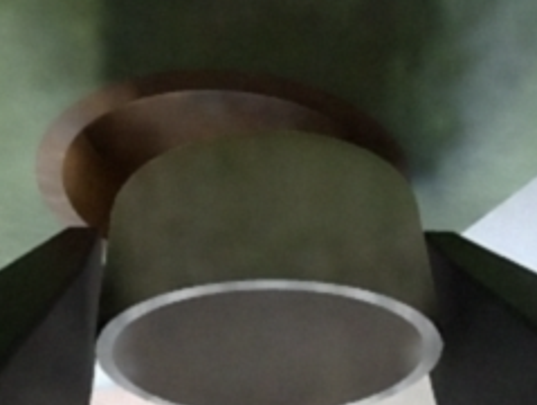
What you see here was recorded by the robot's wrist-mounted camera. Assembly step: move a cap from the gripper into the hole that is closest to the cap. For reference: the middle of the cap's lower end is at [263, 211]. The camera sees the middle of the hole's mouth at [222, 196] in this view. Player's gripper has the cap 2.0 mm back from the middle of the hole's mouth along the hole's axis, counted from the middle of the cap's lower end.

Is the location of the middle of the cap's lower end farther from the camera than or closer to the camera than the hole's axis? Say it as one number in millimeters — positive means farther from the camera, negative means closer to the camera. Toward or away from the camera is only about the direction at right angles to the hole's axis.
-0.2
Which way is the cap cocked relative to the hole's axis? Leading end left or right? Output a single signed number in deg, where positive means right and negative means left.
-3
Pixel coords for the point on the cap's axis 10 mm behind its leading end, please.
[265, 284]
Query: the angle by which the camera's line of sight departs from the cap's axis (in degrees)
59
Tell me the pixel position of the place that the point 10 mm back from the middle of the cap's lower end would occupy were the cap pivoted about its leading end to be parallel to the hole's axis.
[260, 283]
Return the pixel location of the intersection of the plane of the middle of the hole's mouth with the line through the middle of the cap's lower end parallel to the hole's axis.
[264, 198]
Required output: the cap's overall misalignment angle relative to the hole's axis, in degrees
3
